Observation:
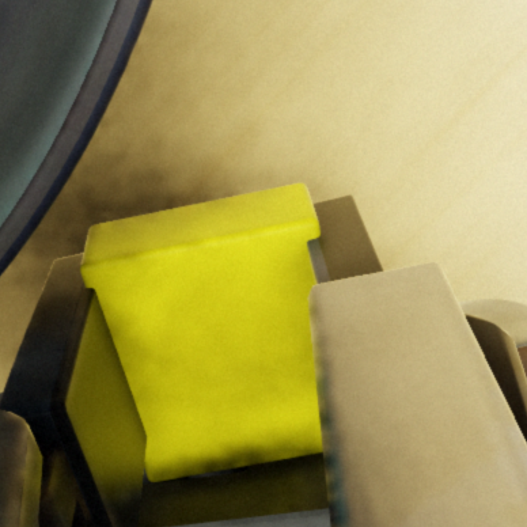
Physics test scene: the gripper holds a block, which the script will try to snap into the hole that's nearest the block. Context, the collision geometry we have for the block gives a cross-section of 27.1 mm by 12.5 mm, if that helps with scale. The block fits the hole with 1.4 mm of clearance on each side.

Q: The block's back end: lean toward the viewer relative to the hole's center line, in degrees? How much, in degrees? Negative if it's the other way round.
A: +11
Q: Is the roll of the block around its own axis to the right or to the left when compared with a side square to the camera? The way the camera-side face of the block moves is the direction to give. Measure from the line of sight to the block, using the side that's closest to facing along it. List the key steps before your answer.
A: Across its leading end, its midline runs from [150, 457] to [345, 422]
Square to the camera, that would run from [150, 462] to [344, 417]
So it's rolled about 4° to the left
Answer: left
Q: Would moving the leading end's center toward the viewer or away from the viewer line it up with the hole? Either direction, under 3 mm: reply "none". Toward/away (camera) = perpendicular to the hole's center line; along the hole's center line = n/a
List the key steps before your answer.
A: Leading end at [246, 440], hole at [150, 458]
Gap along the axis ≈ 2.0 mm
Pushed straight in, it lands at [249, 453]
Its miss has a component of 19.8 px toward the viewer
Scale that way ≈ 3.09 px/mm
Offset = 19.8 / 3.09 = 6.4 mm
Answer: away
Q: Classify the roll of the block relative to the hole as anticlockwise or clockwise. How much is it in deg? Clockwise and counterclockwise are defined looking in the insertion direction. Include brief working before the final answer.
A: Across its leading end, its midline runs from [150, 457] to [345, 422]
Matched to the hole, that would run from [151, 449] to [346, 429]
So it's rolled about 7° anticlockwise
Answer: anticlockwise, 7°
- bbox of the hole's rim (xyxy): [36, 420, 258, 498]
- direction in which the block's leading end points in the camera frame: [0.19, 0.80, 0.56]
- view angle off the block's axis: 54°
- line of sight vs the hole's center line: 65°
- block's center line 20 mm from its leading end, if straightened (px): [215, 300]
